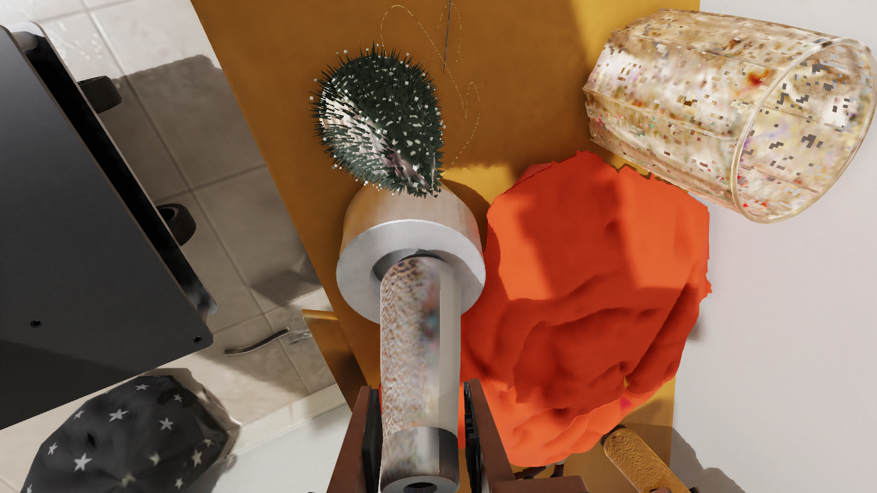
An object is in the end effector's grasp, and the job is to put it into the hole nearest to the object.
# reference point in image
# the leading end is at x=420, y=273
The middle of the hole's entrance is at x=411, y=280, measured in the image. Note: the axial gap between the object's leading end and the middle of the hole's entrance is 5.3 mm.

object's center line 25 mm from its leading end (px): x=420, y=309
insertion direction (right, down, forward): [-0.04, -0.63, 0.78]
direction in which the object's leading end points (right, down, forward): [-0.03, -0.68, 0.73]
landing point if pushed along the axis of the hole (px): x=420, y=267
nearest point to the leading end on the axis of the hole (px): x=411, y=287
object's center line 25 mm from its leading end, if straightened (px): x=421, y=307
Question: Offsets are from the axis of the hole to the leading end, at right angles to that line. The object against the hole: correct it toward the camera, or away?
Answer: away
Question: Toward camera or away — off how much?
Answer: 10.1 mm toward the camera.
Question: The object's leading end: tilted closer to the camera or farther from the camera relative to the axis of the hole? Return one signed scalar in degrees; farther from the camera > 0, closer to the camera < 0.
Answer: -4.2
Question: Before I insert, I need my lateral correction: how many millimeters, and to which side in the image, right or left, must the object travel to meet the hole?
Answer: 5.2 mm, left
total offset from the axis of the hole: 11.3 mm
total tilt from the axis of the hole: 4.2°
